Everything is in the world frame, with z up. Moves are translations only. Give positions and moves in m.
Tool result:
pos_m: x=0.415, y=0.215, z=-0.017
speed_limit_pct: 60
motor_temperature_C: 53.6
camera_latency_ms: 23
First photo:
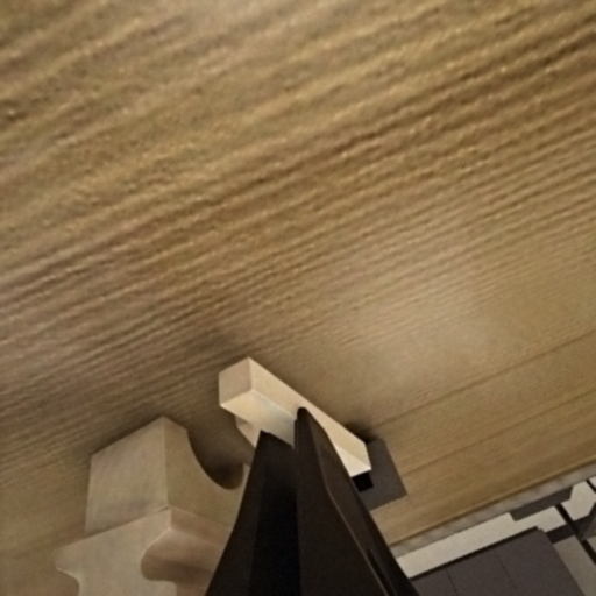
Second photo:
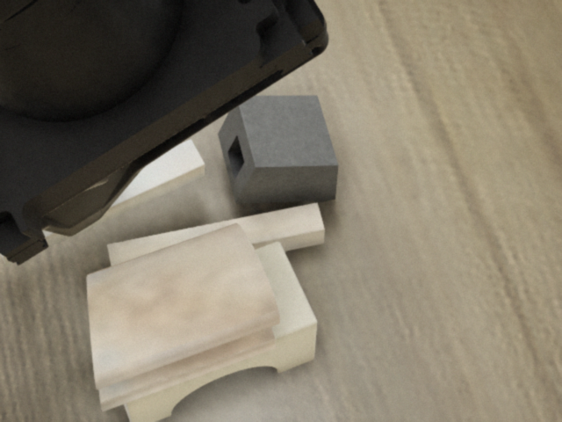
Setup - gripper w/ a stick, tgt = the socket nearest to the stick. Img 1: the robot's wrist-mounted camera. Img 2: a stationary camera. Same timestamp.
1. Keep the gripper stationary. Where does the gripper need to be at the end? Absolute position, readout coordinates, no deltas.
x=0.415, y=0.215, z=-0.017
